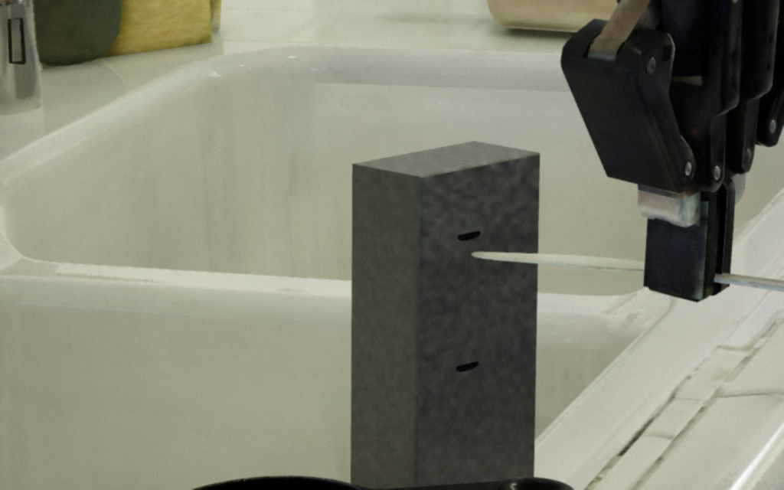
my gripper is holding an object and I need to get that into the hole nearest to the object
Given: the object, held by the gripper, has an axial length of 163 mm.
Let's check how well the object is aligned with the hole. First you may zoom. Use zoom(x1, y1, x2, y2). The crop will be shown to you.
zoom(430, 160, 580, 310)
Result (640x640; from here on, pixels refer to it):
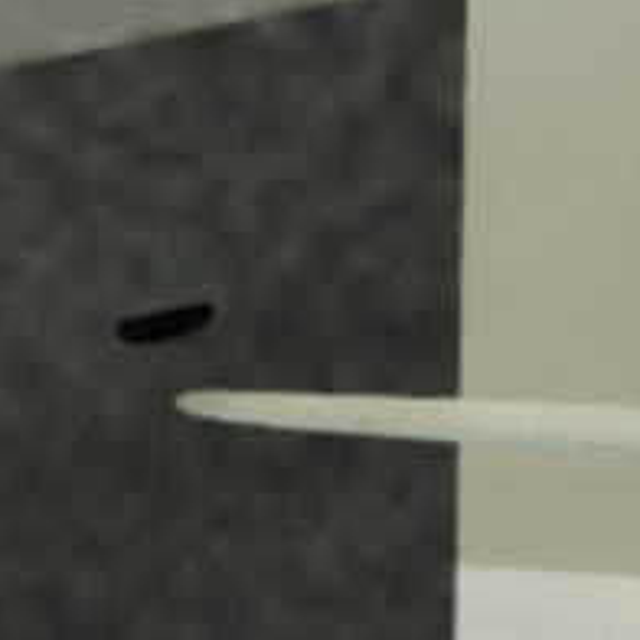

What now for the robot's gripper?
Swing the object's back end 4° down in the image and 10° towards the camera, pivoting on its leading end. Move the object 5.4 mm up in the image. Then push it straight in.

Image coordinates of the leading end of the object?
(177, 398)

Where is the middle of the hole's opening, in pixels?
(165, 326)

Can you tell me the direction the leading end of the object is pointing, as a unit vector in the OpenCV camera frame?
[-0.84, -0.11, 0.53]

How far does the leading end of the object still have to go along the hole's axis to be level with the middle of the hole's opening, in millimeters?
2.9 mm

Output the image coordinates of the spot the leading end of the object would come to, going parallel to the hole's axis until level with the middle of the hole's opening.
(150, 392)

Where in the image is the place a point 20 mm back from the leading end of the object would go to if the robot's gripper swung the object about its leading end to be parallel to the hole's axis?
(369, 438)

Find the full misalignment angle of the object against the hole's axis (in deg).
11
